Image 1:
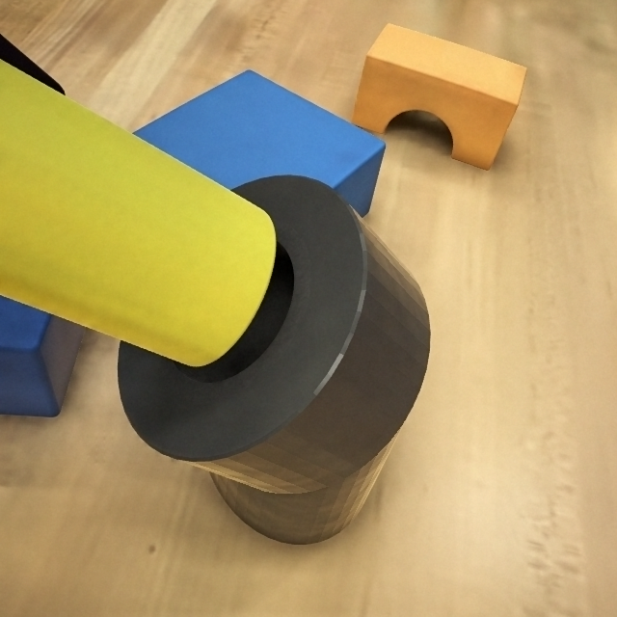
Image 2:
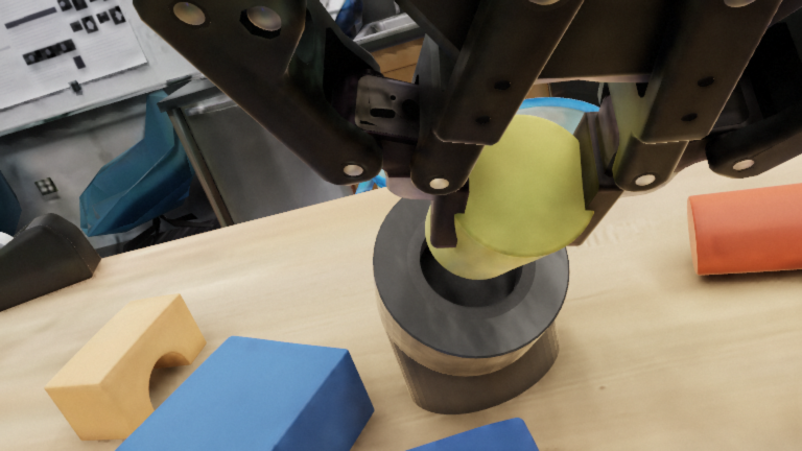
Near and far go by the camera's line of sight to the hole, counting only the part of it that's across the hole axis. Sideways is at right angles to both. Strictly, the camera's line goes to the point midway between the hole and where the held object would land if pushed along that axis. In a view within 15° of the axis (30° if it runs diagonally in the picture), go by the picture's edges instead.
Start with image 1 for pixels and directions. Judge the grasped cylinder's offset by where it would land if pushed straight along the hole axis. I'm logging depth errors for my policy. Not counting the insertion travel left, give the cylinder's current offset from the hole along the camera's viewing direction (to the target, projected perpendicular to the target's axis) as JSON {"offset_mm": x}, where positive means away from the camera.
{"offset_mm": -7.1}

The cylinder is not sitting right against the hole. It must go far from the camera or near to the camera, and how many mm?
Far from the camera, by 7.1 mm.

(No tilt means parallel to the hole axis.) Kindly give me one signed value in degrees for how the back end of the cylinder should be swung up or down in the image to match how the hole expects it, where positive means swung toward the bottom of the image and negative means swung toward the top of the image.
-8°

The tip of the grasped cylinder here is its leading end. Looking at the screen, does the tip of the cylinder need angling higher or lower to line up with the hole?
Lower

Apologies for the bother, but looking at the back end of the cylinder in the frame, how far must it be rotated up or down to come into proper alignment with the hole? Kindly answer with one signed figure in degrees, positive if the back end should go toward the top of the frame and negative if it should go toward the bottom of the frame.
+8°

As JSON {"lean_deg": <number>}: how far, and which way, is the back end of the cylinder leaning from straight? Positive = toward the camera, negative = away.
{"lean_deg": -12}

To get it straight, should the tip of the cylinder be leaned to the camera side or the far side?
Lean it 12° to the far side.

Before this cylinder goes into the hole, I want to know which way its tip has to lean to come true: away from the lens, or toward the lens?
Away from the lens
